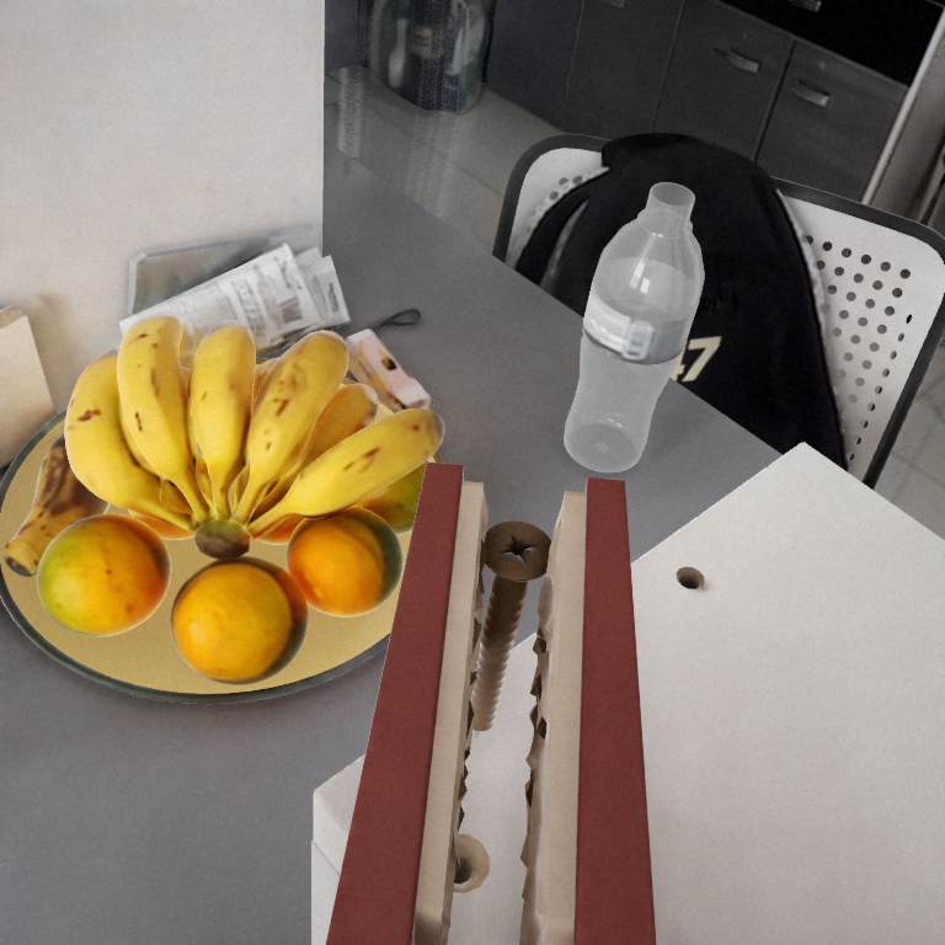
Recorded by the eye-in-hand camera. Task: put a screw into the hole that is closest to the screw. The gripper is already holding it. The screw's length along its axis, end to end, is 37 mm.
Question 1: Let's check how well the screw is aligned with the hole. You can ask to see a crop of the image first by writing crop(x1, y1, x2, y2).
crop(270, 495, 720, 945)
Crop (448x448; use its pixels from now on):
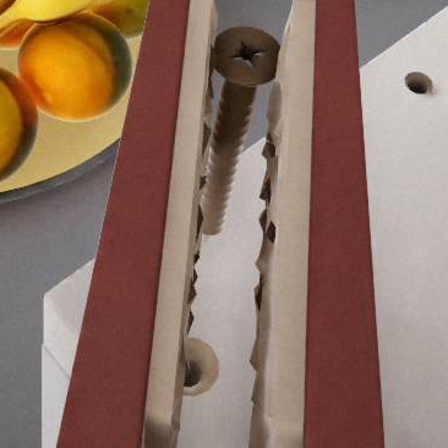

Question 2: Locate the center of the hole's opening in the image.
[189, 366]

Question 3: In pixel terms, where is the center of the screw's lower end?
[204, 242]

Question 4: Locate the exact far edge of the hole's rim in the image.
[194, 341]

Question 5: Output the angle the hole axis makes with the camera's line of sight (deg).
24 degrees

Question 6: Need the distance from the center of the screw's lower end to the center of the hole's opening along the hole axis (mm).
14.8 mm

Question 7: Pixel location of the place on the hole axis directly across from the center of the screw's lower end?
[202, 312]

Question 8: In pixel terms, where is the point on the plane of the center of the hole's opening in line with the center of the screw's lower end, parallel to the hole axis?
[192, 299]

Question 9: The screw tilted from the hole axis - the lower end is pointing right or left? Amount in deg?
0 degrees

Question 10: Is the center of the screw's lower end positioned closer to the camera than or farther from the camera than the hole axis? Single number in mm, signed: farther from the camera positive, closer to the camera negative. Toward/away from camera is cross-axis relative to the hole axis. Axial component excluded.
9.0

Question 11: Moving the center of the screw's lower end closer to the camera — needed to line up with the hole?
Yes
